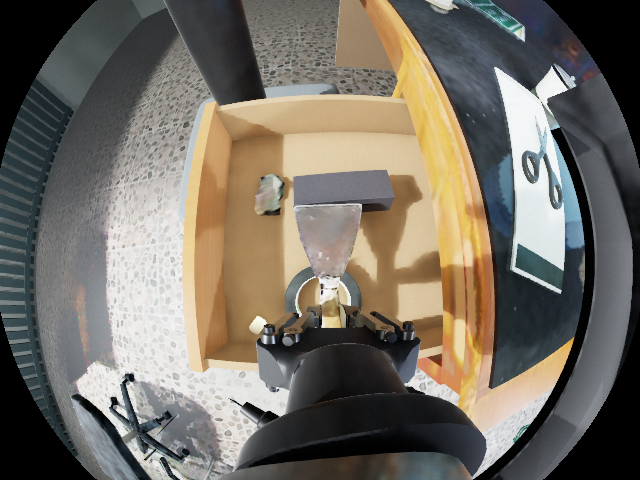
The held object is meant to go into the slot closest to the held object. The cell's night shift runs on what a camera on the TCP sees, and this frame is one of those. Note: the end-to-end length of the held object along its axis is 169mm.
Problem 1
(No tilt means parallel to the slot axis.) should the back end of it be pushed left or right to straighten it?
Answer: right
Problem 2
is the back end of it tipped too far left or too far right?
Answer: left
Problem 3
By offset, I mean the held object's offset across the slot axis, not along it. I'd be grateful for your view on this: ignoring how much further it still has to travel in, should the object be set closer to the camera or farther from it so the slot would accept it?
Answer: farther
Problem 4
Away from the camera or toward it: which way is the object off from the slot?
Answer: toward
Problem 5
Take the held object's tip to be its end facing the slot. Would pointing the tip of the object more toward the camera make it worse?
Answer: Yes
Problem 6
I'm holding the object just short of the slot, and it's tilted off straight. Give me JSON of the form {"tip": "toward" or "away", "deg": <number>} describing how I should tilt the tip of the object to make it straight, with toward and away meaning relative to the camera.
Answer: {"tip": "away", "deg": 15}
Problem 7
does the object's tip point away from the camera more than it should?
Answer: no
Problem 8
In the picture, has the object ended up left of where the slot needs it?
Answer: Yes
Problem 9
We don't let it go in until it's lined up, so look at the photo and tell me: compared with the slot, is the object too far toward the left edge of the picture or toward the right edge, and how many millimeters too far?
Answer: Toward the left edge, 16 mm
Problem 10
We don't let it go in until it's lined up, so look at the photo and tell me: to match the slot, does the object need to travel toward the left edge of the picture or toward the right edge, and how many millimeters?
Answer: Toward the right edge, 16 mm
